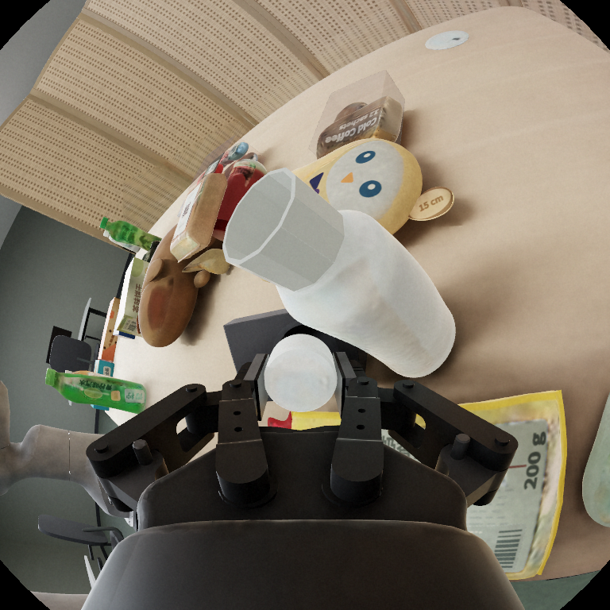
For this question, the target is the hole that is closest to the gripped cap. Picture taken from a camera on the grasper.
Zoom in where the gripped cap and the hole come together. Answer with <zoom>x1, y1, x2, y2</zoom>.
<zoom>230, 290, 340, 400</zoom>
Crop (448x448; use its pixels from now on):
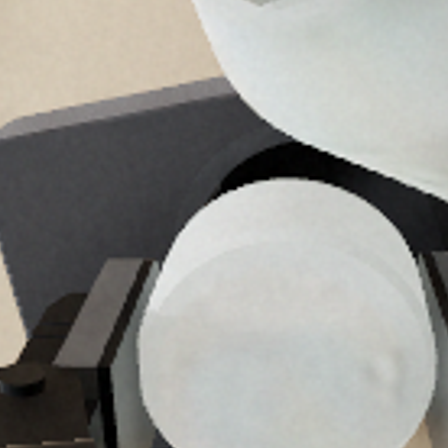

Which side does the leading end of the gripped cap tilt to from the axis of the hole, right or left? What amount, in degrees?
left, 6 degrees

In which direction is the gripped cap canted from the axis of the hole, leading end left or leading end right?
left

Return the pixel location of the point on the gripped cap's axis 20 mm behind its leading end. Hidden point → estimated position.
(286, 358)

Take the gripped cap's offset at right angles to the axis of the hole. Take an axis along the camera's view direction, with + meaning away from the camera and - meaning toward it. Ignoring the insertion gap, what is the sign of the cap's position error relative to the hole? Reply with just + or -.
+

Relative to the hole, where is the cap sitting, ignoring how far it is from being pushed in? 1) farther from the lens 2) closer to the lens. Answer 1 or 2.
1

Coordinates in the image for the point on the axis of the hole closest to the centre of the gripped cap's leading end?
(309, 288)

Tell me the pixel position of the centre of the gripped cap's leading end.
(290, 300)

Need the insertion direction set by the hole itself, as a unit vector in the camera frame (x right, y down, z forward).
[0.12, -0.16, 0.98]

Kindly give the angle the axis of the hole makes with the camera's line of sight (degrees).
21 degrees

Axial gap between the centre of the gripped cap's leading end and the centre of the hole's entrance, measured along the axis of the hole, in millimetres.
11.5 mm

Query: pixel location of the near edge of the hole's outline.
(356, 146)

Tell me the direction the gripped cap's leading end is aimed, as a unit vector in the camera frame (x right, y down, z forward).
[0.02, -0.17, 0.99]

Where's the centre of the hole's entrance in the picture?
(317, 262)

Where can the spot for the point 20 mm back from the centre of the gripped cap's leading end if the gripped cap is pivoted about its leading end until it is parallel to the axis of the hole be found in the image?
(270, 357)

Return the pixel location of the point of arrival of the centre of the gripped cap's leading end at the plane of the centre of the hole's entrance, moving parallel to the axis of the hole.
(300, 273)
